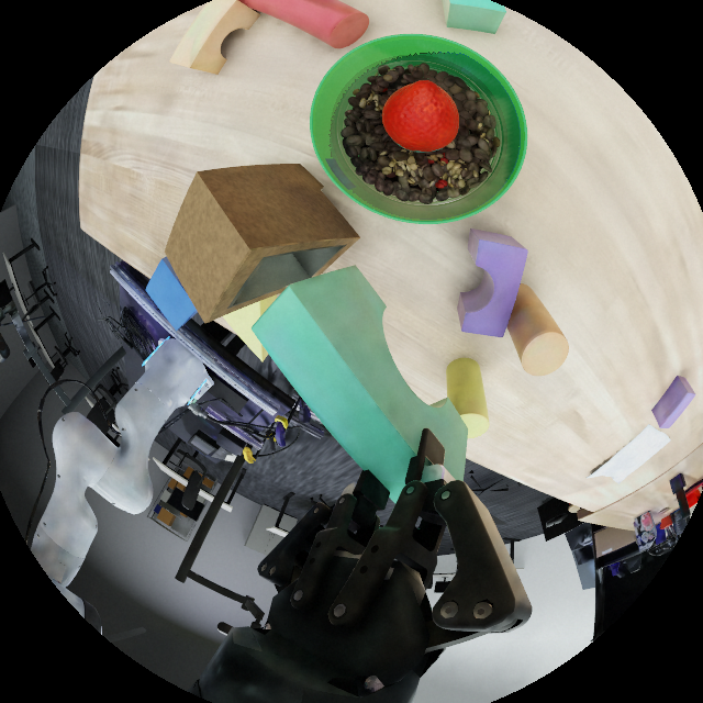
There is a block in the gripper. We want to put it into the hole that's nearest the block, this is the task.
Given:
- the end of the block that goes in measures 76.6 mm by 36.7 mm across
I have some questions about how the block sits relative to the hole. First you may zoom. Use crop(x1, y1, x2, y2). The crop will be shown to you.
crop(210, 170, 480, 440)
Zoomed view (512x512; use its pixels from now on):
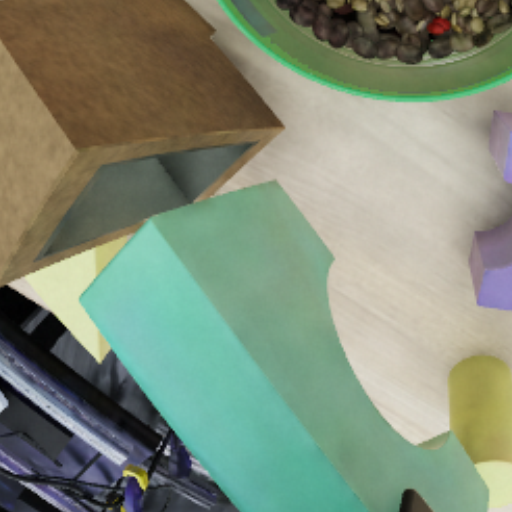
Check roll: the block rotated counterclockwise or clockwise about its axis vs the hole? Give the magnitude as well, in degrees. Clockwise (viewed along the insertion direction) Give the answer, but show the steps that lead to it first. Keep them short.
Across its leading end, its midline runs from (154, 260) to (225, 192)
Matched to the hole, that would run from (155, 260) to (225, 192)
So it's rolled about 2° clockwise
Answer: 2° clockwise
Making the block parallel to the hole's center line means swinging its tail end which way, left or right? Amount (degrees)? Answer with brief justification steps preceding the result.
Leading end at (187, 228)
50 mm back along its center line: (283, 355)
If it were straight, that would be at (282, 356)
The difference has a component of 1.3 px right
At about 3.2 px/mm, that's 1.3 / 3.2 = 0.4 mm
Its tail end leans asin(0.4 / 50) = 0° that way
Answer: 0°
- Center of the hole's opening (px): (159, 190)
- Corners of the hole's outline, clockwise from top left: (107, 166), (254, 143), (190, 204), (42, 256)
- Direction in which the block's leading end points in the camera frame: [-0.60, -0.80, -0.10]
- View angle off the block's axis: 79°
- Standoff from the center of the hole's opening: 16.4 mm
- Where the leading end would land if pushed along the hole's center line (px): (157, 188)
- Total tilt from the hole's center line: 1°
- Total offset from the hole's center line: 2.9 mm
